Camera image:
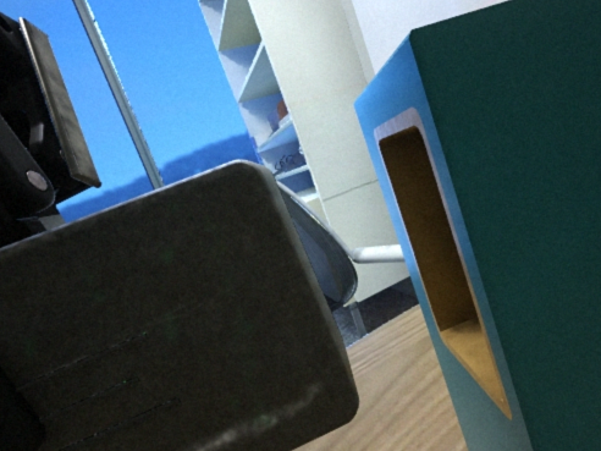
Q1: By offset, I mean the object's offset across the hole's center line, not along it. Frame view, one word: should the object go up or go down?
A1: down

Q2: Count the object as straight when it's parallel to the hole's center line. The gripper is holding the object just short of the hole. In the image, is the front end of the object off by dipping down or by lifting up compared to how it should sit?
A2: up

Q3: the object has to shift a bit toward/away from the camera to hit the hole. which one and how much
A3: away, 3.1 mm

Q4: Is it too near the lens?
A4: Yes
